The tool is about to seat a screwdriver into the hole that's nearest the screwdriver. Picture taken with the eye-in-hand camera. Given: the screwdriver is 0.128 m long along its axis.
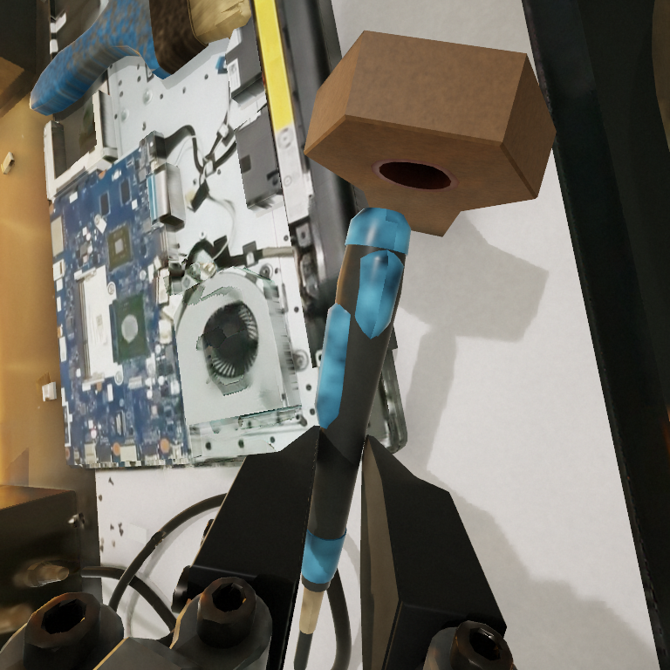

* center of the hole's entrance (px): x=415, y=176
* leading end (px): x=383, y=212
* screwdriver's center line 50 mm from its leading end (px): x=346, y=411
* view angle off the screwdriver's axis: 79.0 degrees
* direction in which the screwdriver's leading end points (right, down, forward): [0.17, -0.98, -0.12]
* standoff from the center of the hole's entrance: 10 mm
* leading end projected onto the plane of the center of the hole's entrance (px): x=393, y=171
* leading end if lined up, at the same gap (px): x=404, y=217
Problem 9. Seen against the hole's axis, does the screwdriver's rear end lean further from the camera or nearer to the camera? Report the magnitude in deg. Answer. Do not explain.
further, 1.1 degrees
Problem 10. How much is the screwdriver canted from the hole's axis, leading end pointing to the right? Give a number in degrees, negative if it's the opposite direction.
-3.4
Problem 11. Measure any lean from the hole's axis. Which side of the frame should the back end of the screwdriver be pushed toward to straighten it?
Left
